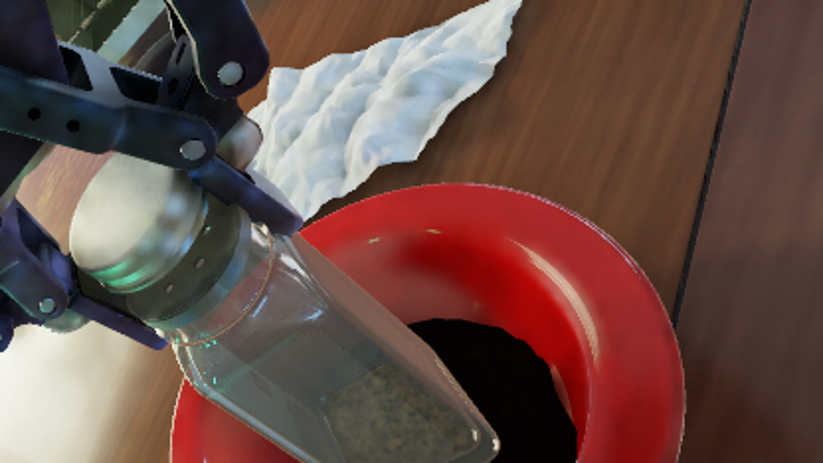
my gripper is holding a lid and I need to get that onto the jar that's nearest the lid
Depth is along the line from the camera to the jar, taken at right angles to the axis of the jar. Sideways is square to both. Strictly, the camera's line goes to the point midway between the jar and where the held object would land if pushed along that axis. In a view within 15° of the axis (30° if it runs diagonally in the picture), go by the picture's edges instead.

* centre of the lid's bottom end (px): (147, 223)
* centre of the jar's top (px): (176, 253)
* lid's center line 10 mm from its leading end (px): (121, 207)
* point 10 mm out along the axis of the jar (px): (148, 234)
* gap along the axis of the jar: 0.49 cm
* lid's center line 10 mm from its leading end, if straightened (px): (121, 205)
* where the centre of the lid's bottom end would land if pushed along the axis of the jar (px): (159, 232)
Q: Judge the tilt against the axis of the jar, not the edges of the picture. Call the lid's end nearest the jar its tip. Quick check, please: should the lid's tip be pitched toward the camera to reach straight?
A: Yes
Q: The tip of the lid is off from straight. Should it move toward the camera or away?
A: toward
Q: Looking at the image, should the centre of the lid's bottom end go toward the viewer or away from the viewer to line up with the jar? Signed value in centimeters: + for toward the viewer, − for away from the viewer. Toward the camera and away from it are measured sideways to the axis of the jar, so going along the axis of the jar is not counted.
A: 1.47
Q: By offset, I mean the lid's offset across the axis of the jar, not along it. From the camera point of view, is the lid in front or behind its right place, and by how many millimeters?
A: Behind, 14.7 mm
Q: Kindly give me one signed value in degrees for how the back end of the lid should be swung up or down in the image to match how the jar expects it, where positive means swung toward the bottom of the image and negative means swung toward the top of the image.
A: -3.0°
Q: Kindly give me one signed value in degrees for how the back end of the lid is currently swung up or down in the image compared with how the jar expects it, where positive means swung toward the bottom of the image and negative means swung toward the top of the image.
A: +3.0°
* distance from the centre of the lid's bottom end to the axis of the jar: 1.48 cm
